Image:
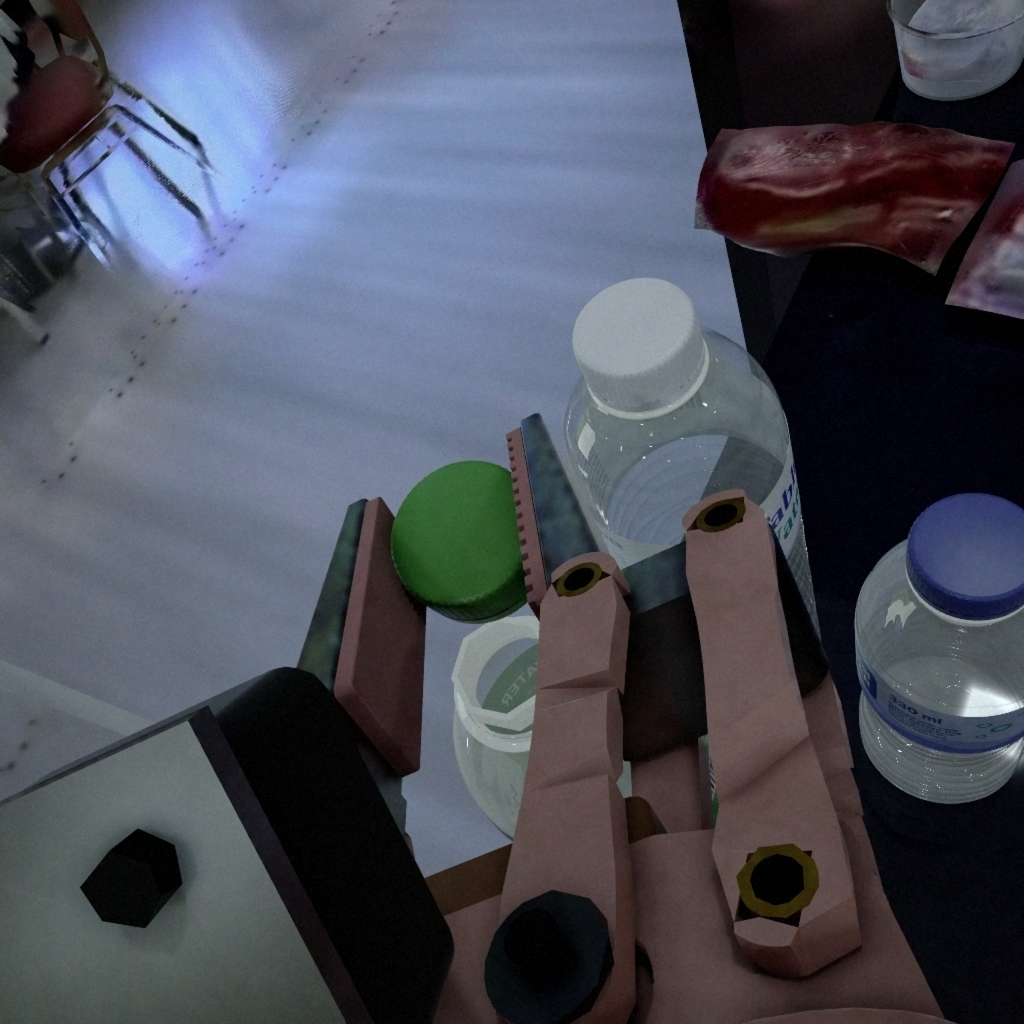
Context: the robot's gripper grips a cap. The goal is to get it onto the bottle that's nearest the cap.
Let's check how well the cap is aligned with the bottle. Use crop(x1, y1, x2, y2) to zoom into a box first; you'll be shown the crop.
crop(280, 420, 650, 790)
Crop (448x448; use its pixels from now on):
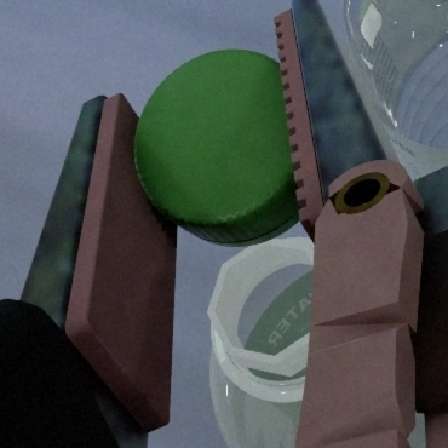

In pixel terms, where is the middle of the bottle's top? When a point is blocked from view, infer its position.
x=269, y=298

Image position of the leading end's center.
x=244, y=157

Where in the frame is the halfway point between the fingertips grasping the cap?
x=224, y=103

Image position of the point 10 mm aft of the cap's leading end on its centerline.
x=220, y=136

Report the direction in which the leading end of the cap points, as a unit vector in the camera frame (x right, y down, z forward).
[0.34, 0.36, 0.87]

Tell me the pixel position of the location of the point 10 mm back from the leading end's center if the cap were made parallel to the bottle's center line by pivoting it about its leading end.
x=220, y=129

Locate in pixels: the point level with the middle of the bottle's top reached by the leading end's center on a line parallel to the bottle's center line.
x=304, y=227

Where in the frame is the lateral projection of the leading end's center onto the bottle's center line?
x=203, y=236

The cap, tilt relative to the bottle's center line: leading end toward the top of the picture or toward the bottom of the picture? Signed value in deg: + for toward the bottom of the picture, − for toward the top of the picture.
-7

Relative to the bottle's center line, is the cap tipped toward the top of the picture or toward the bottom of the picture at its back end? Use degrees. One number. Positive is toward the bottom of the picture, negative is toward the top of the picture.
7

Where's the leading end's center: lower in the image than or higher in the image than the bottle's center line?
Higher
